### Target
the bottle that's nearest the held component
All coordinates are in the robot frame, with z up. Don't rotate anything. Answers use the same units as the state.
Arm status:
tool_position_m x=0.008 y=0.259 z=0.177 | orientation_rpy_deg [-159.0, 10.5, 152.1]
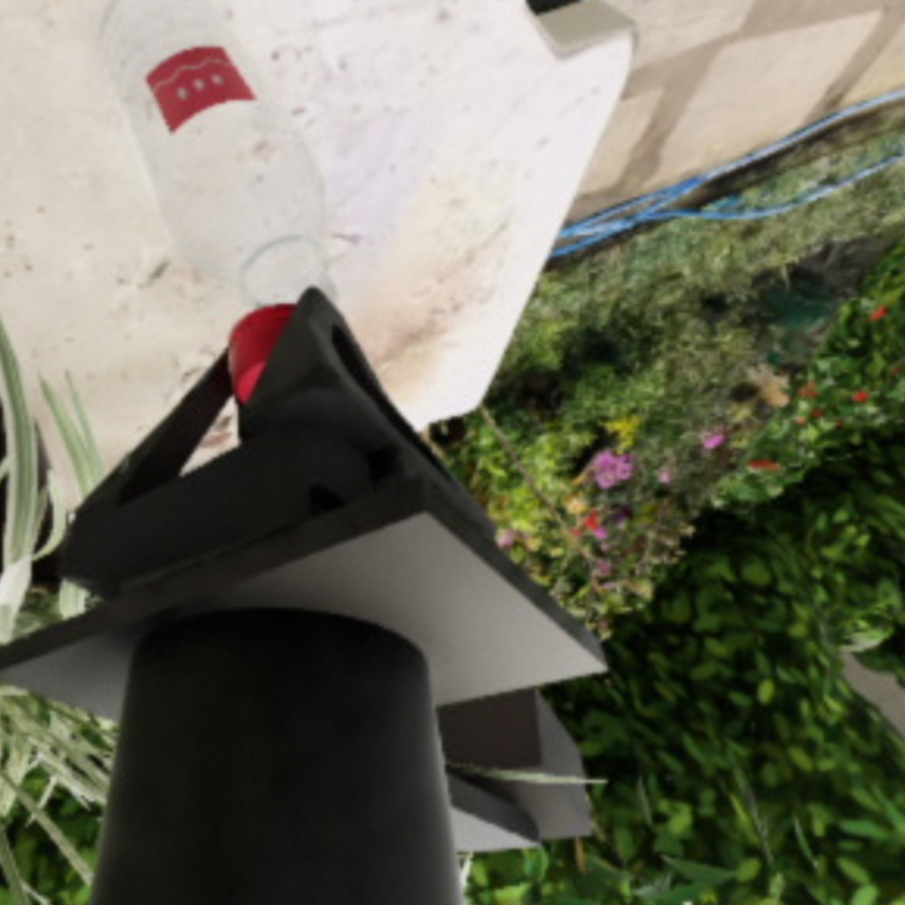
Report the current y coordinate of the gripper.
0.259 m
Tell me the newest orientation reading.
[-159.0, 10.5, 152.1]
